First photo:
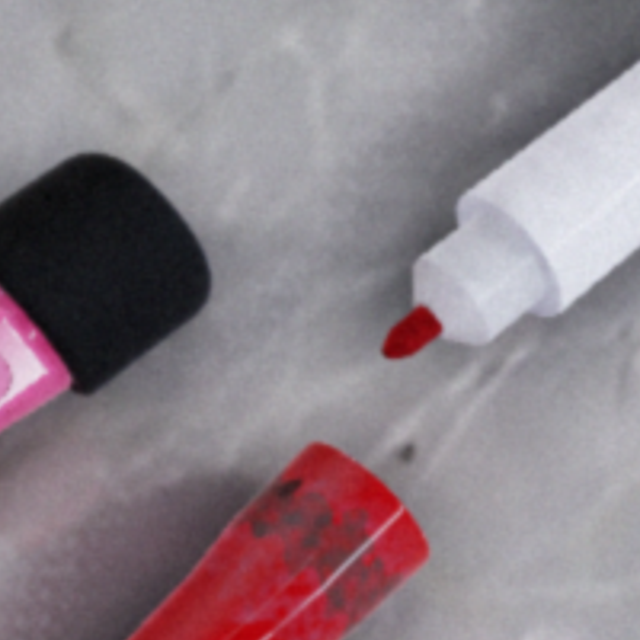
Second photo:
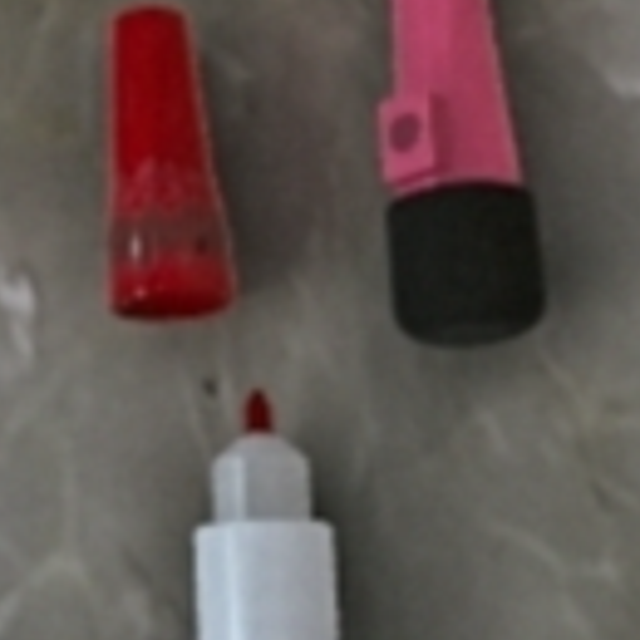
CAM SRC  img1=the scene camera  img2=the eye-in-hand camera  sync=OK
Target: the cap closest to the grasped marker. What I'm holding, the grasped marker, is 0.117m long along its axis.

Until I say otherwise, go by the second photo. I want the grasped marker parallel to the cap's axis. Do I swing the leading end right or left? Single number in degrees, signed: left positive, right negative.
4.1
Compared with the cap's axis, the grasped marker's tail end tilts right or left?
left
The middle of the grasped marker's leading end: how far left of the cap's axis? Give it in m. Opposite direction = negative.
-0.0080
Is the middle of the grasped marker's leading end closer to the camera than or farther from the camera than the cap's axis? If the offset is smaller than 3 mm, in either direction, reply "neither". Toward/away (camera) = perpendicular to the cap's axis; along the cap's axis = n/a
neither
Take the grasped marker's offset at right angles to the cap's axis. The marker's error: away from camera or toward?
Toward the camera.
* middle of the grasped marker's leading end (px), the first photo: [383, 356]
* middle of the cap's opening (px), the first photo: [369, 501]
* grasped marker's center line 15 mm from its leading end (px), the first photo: [507, 257]
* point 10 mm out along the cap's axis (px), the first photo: [451, 421]
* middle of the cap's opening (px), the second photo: [173, 307]
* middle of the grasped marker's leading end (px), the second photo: [257, 387]
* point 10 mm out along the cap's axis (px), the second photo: [182, 398]
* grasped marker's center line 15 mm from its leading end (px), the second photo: [263, 528]
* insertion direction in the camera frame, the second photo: [-0.13, -0.89, 0.43]
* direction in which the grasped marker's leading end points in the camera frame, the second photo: [-0.07, -0.89, 0.45]
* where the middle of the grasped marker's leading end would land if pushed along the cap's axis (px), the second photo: [246, 296]
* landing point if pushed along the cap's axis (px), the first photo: [298, 434]
